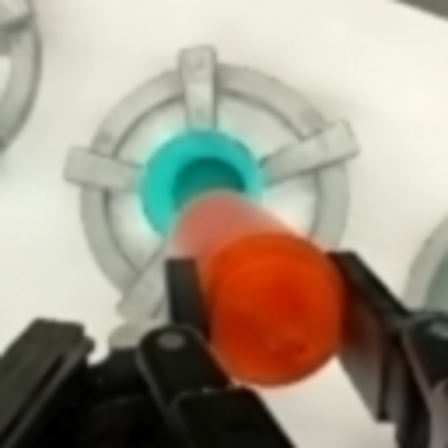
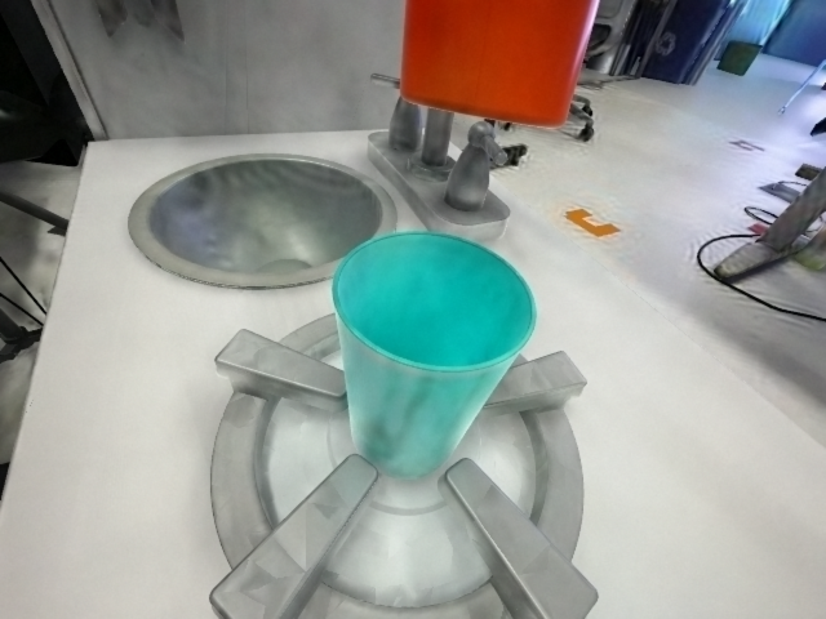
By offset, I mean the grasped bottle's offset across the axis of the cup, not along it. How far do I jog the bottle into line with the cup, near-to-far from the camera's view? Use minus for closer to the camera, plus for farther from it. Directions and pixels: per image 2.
-19.6 mm

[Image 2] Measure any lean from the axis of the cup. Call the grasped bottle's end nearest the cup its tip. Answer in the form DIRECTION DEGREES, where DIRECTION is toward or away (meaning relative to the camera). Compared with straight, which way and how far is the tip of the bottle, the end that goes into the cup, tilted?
toward 14

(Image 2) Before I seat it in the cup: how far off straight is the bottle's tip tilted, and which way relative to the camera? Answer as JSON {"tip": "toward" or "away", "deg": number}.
{"tip": "toward", "deg": 14}

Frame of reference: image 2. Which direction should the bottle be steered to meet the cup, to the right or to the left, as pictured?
It should be steered to the left.
